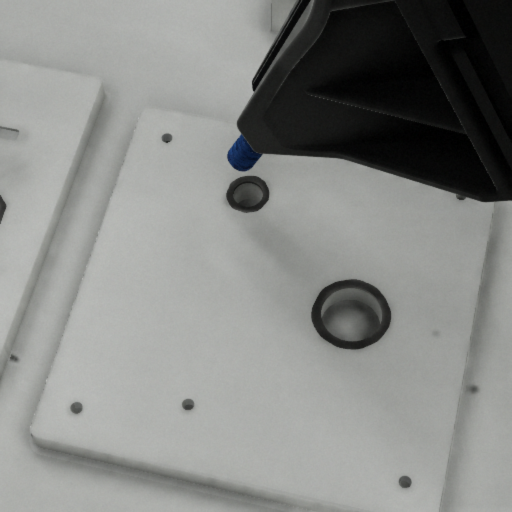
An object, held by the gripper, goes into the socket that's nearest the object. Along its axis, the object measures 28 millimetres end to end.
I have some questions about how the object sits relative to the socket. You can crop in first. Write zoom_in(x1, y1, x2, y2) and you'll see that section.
zoom_in(190, 130, 290, 230)
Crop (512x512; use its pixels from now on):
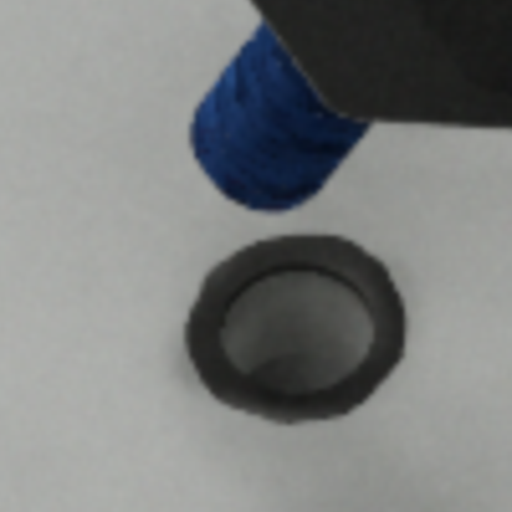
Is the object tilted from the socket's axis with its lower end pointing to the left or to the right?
Left
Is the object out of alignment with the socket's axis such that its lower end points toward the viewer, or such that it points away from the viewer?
Away
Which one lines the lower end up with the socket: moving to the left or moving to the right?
Right
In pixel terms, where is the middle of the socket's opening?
(297, 327)
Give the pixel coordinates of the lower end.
(256, 151)
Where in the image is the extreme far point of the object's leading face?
(255, 86)
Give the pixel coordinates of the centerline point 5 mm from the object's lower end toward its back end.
(287, 109)
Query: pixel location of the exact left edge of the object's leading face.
(186, 142)
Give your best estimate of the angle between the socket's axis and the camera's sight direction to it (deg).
32 deg
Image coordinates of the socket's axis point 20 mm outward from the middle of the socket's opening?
(288, 136)
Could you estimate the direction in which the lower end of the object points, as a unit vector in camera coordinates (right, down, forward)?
[-0.35, 0.40, 0.85]
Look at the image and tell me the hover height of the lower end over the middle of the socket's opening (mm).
18 mm
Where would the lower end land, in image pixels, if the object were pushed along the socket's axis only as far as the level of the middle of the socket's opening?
(266, 325)
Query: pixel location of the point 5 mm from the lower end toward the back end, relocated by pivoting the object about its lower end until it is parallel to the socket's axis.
(253, 101)
